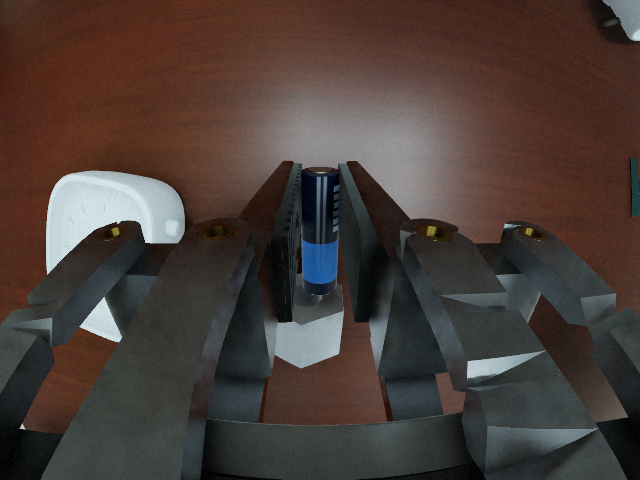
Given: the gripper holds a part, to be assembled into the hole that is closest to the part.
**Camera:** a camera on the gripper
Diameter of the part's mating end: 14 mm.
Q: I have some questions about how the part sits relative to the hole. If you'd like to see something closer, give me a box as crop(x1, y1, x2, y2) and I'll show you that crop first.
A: crop(220, 160, 400, 340)
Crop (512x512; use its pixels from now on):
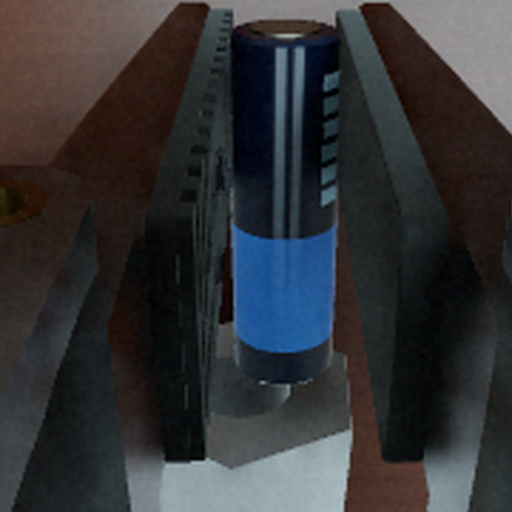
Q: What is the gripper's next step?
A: Tilt the part's back end 2.2° right, pivoting on its leading end. Shift the part 6.4 mm left. Then guide it straight in.
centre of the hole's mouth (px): (238, 385)
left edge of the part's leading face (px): (238, 367)
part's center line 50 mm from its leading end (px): (285, 27)
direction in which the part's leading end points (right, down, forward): [-0.01, 0.90, 0.43]
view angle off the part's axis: 55.3°
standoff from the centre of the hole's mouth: 3.4 mm
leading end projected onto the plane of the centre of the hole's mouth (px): (282, 386)
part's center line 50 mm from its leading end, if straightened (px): (301, 29)
